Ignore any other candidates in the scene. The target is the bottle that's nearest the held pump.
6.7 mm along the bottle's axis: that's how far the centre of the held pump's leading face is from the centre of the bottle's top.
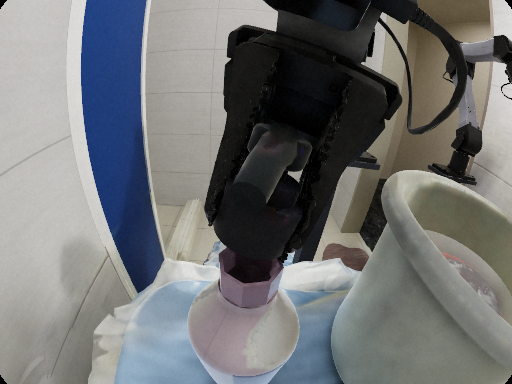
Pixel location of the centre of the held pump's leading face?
(251,231)
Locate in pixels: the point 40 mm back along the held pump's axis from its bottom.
(289,135)
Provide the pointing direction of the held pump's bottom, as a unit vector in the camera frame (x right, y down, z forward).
[-0.32, 0.85, 0.42]
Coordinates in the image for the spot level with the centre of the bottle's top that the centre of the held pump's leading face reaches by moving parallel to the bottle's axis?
(249,244)
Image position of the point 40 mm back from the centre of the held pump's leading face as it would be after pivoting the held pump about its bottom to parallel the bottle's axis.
(261,129)
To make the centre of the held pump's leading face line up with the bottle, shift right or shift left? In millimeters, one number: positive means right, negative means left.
+1.0
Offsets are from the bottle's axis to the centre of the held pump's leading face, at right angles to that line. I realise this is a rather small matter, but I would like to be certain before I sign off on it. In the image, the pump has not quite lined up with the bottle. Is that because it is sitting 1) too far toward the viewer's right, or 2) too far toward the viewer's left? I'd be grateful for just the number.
2
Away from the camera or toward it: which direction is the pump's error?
Away from the camera.
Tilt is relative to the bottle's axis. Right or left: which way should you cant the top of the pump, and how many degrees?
Left, 13 degrees
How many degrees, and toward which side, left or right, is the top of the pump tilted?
13 degrees, right
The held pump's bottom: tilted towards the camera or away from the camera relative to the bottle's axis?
Towards
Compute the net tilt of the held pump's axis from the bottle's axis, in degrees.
14 degrees
